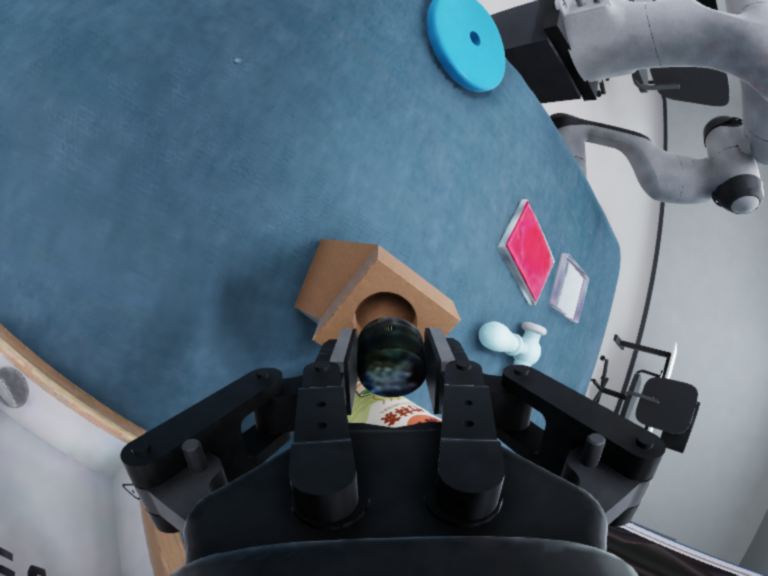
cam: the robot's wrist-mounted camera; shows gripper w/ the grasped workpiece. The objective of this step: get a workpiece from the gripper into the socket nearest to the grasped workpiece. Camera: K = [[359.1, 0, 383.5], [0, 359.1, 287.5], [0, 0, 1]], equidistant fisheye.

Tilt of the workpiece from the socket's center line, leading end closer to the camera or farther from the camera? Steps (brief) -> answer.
If it were straight, the workpiece would be seen about 30° from end-on
It's seen about 42° from end-on
Its tail end leans 42 - 30 = 12° farther from the camera, so its leading end points closer to the camera
Final answer: Closer
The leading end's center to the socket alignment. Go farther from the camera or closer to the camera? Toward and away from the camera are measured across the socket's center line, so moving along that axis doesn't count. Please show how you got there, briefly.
Leading end at (390, 342), socket at (385, 322)
Gap along the axis ≈ 26.9 mm
Pushed straight in, it lands at (389, 316)
Its miss has a component of 6.1 px closer to the camera
Scale that way ≈ 1.72 px/mm
Offset = 6.1 / 1.72 = 3.5 mm
Final answer: Farther
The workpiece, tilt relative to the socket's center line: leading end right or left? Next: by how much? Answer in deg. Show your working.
Leading end at (390, 342)
20 mm back along its center line: (392, 375)
If it were straight, that would be at (391, 367)
The difference has a component of 1.1 px right
At about 2.47 px/mm, that's 1.1 / 2.47 = 0.4 mm
Its tail end leans asin(0.4 / 20) = 1° that way, so its leading end points left
Final answer: Left, 1°
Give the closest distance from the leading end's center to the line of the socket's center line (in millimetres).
4.2 mm
